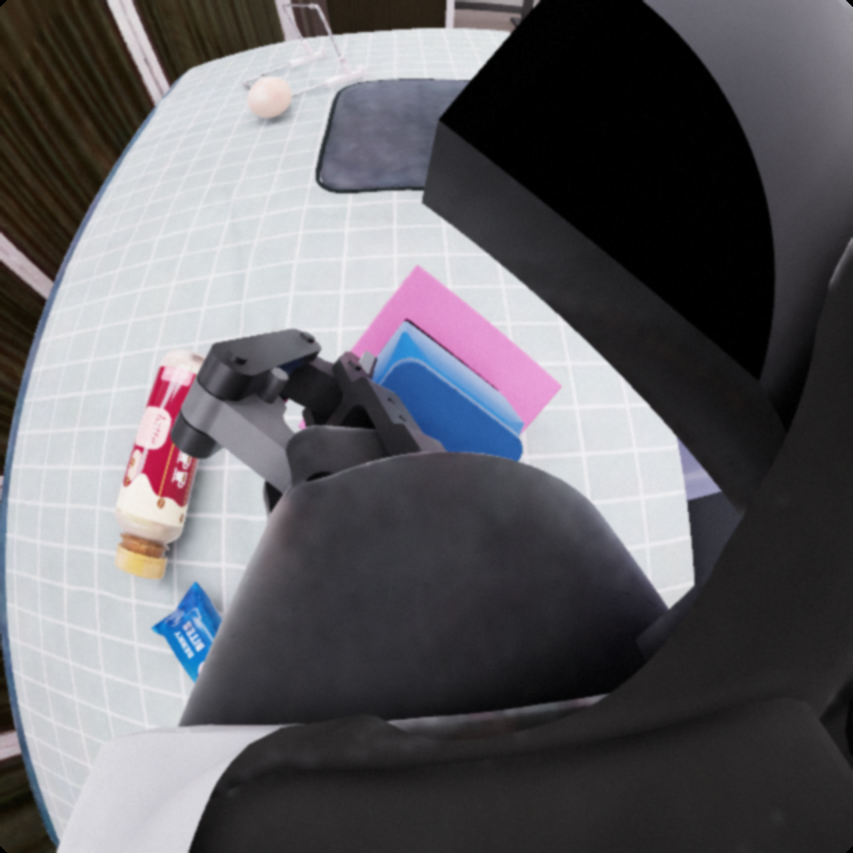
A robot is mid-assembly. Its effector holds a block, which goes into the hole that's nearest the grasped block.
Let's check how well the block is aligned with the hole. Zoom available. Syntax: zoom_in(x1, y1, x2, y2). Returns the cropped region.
zoom_in(270, 250, 590, 570)
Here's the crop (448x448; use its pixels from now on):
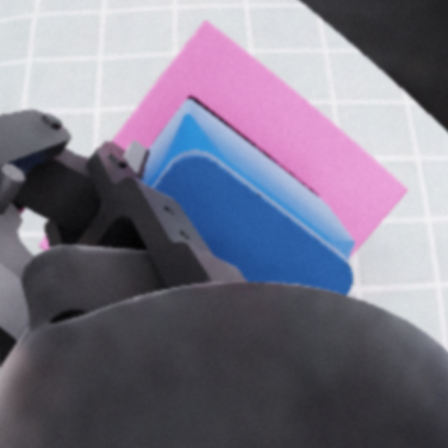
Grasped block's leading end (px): (205, 221)
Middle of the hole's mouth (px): (205, 212)
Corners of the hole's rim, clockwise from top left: (190, 93), (321, 197), (219, 317), (88, 228)
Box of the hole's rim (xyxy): [88, 93, 321, 317]
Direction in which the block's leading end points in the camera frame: [-0.04, -0.36, 0.93]
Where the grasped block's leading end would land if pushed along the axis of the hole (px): (202, 202)
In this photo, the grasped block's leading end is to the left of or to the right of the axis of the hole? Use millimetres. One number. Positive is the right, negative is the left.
0
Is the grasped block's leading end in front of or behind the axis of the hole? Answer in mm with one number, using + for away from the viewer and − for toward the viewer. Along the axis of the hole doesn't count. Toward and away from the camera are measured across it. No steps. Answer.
-4
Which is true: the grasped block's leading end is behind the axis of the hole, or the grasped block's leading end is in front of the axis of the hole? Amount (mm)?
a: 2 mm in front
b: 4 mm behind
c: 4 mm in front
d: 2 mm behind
c
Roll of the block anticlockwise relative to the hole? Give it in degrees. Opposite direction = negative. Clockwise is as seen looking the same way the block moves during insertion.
1
